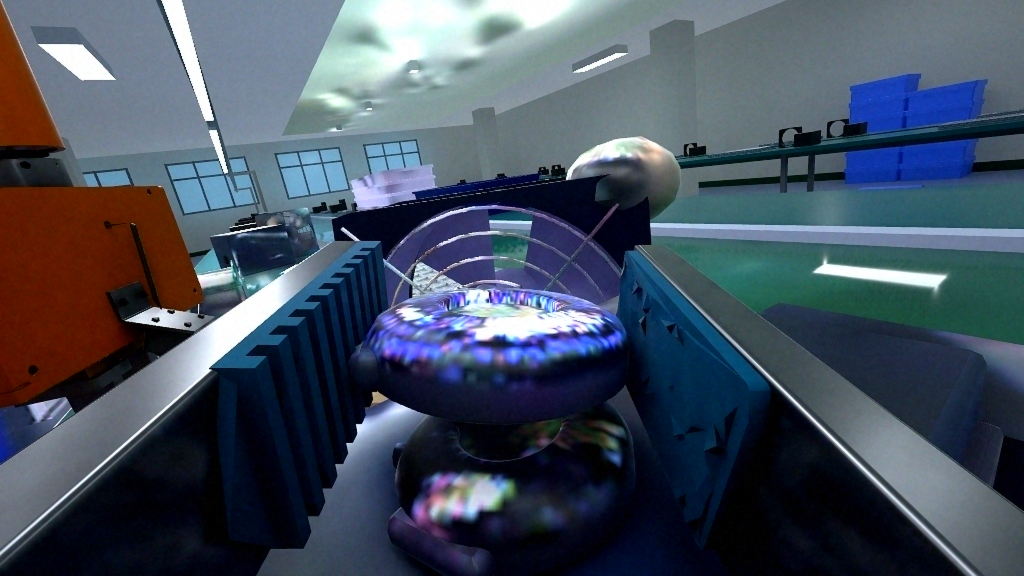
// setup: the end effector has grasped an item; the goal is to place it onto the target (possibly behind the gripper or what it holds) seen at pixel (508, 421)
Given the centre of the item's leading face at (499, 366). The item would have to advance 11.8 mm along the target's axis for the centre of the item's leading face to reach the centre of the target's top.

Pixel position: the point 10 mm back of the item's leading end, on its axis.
(499, 313)

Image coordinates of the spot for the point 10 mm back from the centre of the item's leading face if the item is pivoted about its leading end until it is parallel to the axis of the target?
(489, 315)

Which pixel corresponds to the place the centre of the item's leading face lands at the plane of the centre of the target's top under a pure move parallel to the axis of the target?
(509, 422)

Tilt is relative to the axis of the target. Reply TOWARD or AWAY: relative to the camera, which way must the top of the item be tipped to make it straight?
TOWARD

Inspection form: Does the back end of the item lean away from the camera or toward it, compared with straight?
The back end leans 4.6° away from the camera.

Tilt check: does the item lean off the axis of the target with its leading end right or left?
Left

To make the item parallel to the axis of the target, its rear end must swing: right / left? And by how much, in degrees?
Left, 10.6 degrees
